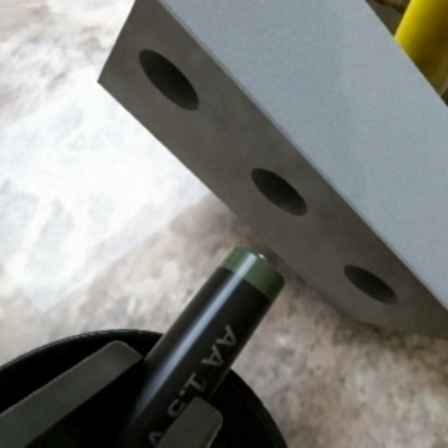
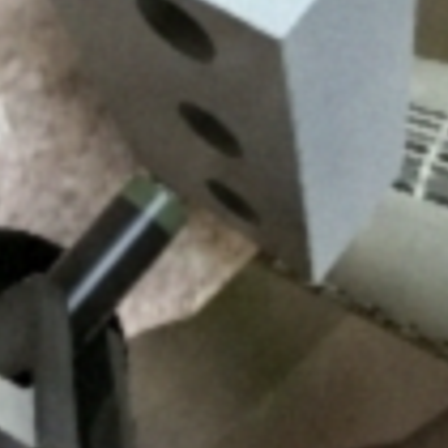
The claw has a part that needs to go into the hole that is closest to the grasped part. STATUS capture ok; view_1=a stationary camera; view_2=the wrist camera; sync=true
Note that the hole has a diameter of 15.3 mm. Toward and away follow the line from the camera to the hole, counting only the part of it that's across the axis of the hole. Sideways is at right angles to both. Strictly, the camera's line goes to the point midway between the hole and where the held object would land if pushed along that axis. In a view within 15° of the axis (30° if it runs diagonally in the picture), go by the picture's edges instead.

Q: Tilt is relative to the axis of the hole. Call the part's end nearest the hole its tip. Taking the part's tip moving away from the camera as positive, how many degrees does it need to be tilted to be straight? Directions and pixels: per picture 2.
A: 2°
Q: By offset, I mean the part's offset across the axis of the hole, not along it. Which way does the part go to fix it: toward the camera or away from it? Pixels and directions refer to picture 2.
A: Toward the camera, 8.2 mm.
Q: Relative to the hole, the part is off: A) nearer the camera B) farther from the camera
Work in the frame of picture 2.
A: B
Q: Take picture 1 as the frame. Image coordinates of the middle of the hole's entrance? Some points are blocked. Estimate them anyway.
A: [278, 192]
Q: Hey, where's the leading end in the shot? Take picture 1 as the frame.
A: [263, 260]
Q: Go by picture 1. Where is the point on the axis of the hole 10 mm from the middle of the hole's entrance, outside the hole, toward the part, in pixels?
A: [250, 227]
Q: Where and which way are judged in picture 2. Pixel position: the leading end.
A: [165, 190]
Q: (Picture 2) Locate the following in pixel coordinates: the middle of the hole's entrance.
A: [210, 130]
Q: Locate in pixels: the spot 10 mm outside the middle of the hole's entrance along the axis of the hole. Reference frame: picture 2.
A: [176, 170]
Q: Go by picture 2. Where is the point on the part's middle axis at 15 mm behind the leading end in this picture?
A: [115, 251]
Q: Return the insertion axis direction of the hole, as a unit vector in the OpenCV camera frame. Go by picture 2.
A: [0.64, -0.76, 0.07]
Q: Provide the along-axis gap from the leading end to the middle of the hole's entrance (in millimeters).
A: 12.3
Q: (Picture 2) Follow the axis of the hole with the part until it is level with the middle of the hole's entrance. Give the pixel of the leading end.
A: [205, 142]
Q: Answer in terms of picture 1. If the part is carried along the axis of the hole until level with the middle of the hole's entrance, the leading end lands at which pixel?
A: [296, 216]
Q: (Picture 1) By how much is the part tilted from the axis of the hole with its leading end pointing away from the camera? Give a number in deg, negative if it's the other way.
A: -1
